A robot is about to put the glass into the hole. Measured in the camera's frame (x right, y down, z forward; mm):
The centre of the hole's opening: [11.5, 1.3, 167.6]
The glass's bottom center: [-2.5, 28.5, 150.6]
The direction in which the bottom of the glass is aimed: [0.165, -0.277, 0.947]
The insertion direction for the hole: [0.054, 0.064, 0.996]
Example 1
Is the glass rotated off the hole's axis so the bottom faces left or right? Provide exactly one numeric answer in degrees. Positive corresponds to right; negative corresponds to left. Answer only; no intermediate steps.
7
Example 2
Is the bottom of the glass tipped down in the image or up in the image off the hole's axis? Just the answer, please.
up
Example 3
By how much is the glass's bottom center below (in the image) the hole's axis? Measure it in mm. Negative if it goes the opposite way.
28.2
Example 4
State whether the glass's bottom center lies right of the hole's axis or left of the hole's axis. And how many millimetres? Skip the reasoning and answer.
left, 13.1 mm
